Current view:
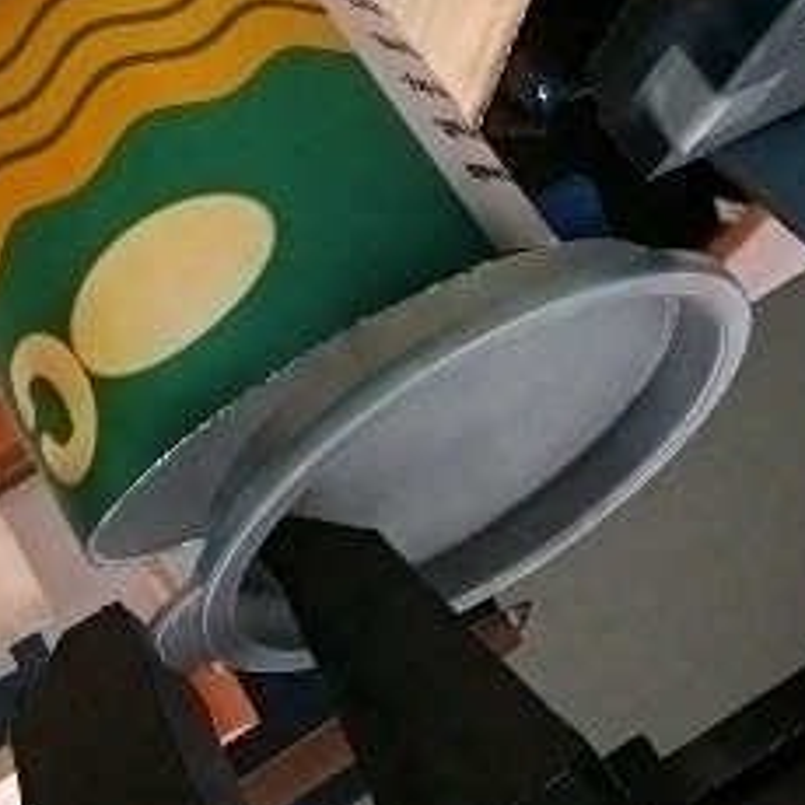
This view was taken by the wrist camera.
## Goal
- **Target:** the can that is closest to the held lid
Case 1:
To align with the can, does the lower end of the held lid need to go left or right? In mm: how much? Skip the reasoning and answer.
left, 9.6 mm
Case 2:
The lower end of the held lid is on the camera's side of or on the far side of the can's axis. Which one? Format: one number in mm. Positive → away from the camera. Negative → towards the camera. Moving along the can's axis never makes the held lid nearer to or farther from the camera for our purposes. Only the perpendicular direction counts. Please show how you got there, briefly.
Leading end at [447, 429], can at [337, 414]
Gap along the axis ≈ 9.3 mm
Pushed straight in, it lands at [401, 360]
Its miss has a component of 10.2 px towards the camera
Scale that way ≈ 1.76 px/mm
Offset = 10.2 / 1.76 = 5.8 mm
Answer: -5.8
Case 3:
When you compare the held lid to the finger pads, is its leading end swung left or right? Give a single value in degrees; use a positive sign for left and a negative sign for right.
-1
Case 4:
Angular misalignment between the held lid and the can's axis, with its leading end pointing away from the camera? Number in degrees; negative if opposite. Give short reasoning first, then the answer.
If it were straight, the held lid would be seen about 82° from end-on
It's seen about 67° from end-on
Its back end leans 82 - 67 = 15° towards the camera, so its leading end points away from the camera
Answer: +15
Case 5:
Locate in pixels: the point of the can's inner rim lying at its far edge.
[366, 446]
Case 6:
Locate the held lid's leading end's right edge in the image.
[670, 285]
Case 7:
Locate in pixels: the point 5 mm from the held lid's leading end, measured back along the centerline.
[471, 465]
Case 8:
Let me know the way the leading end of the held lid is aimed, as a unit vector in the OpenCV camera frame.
[-0.47, -0.72, 0.51]
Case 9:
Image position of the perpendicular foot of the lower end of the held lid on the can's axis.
[380, 482]
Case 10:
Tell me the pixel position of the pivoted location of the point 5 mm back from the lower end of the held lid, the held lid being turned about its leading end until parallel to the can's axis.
[473, 467]
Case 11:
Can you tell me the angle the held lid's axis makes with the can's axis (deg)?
15°
